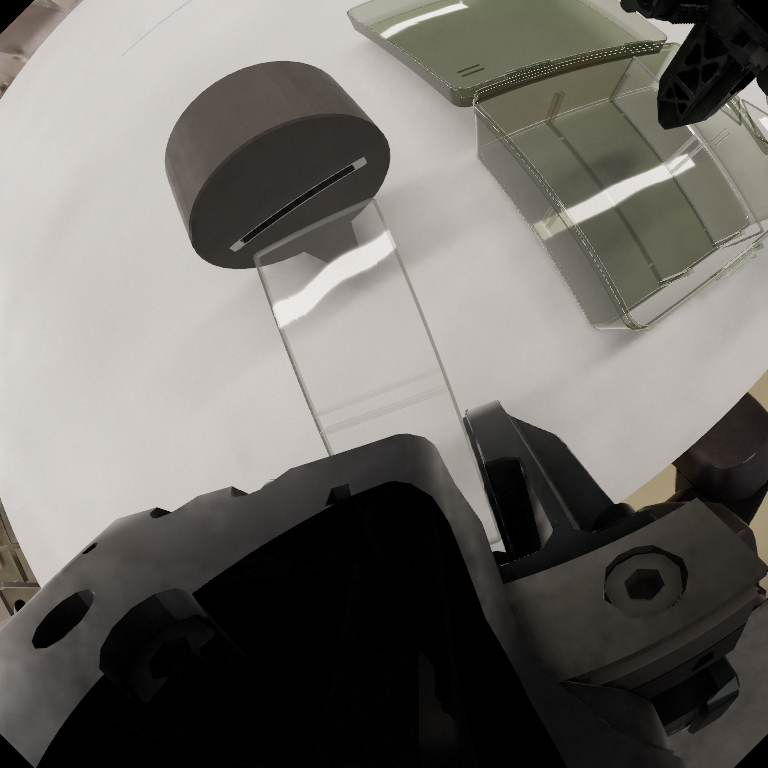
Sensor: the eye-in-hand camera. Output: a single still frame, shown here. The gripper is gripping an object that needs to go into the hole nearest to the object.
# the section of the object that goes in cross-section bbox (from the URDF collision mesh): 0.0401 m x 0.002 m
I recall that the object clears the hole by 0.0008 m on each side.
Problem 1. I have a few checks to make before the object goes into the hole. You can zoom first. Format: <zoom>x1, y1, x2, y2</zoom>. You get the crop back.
<zoom>110, 100, 530, 520</zoom>
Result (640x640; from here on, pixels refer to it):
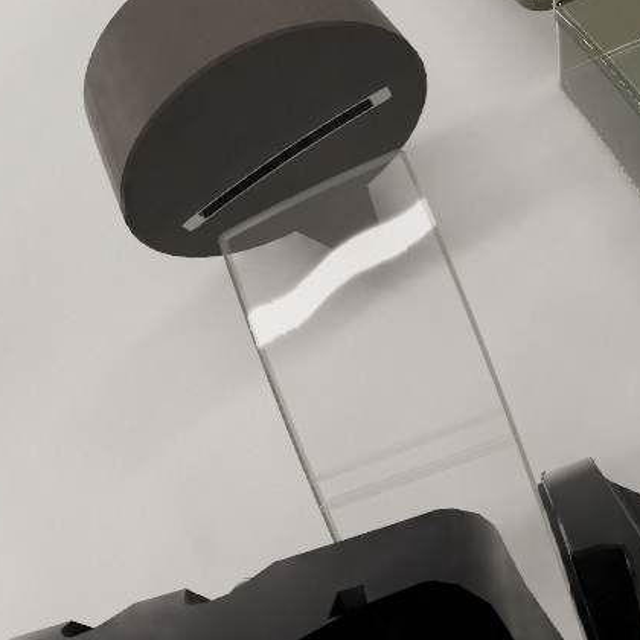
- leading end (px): (307, 191)
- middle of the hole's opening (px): (283, 157)
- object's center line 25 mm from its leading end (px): (352, 309)
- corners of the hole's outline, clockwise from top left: (197, 214), (369, 97), (373, 106), (206, 219)
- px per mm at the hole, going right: 5.0
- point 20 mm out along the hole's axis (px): (327, 231)
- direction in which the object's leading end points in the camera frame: [-0.36, -0.93, -0.08]
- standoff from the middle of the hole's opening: 11.1 mm
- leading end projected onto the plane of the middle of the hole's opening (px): (283, 152)
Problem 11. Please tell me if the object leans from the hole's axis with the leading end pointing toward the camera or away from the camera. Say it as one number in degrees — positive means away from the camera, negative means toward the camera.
-7
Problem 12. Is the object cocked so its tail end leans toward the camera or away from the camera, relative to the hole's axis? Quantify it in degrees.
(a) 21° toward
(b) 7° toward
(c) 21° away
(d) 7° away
d
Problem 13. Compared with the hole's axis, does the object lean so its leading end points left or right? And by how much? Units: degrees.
9° right
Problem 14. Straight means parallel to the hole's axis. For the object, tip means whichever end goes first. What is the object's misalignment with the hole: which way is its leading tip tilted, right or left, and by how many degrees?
Right, 9 degrees
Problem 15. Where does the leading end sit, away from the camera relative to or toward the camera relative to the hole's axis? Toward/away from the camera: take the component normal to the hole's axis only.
toward
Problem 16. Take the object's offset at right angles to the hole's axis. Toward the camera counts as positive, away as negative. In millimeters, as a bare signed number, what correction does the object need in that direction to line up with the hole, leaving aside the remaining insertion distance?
-1.7
